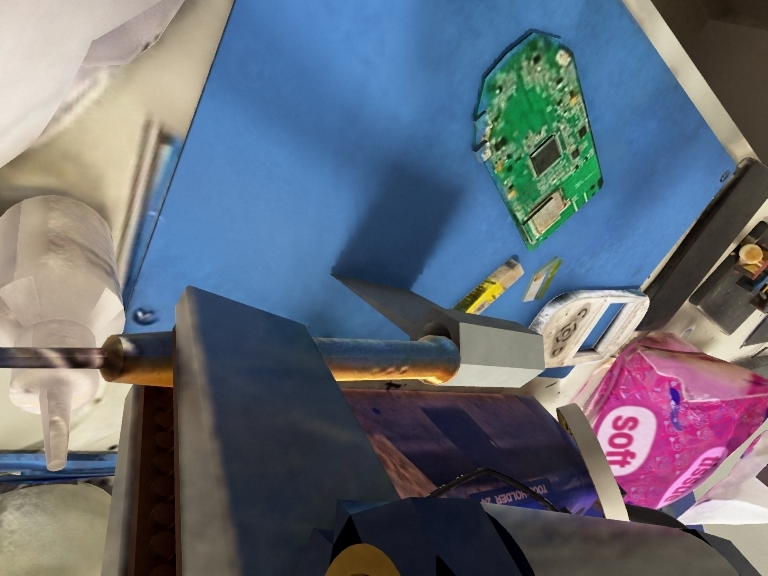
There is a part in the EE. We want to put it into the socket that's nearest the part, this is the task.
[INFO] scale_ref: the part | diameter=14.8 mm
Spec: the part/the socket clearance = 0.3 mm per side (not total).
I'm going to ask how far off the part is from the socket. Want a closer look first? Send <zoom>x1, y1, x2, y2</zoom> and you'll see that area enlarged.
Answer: <zoom>280, 210, 520, 450</zoom>
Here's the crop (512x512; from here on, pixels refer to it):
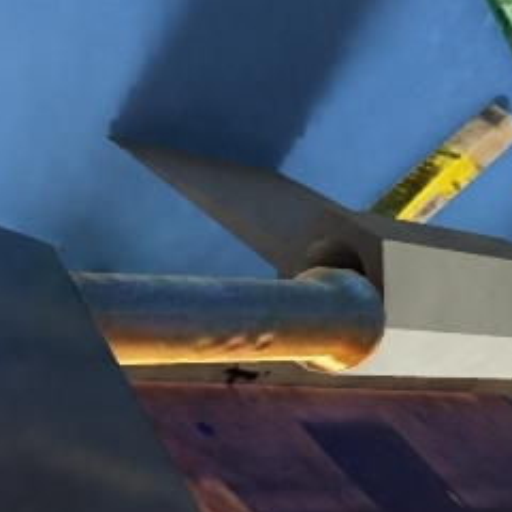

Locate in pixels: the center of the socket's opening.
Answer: [327, 288]

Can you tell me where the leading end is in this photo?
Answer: [343, 319]

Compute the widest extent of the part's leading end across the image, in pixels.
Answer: 103

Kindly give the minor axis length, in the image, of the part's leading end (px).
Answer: 89

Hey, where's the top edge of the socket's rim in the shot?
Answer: [331, 237]

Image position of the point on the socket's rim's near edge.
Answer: [367, 291]

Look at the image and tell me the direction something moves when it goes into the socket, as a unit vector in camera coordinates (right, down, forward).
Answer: [0.74, 0.15, 0.65]

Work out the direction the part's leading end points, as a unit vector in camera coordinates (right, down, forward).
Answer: [0.57, 0.13, 0.81]

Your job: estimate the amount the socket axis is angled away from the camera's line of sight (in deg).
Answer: 42.2

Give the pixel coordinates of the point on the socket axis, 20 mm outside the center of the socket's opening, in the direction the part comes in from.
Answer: [232, 277]

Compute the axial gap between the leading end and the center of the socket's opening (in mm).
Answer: 2.3

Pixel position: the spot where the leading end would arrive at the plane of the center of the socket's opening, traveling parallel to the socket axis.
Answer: [353, 320]

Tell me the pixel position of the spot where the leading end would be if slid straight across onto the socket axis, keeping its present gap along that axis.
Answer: [317, 287]

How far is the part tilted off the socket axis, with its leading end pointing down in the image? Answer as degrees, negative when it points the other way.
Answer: -1.7

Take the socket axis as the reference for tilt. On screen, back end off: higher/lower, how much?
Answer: Lower, 1.7°

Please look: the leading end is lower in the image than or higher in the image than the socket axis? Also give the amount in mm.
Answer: 4.5 mm lower

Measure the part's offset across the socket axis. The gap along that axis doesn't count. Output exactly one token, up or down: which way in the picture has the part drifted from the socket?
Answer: down

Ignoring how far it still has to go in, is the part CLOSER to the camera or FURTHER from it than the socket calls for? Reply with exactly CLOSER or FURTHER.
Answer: CLOSER

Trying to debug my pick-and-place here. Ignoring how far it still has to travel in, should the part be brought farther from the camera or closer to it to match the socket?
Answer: Farther

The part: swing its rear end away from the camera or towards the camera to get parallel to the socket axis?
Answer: Away

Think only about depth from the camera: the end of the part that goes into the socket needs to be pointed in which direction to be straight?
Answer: Toward the camera
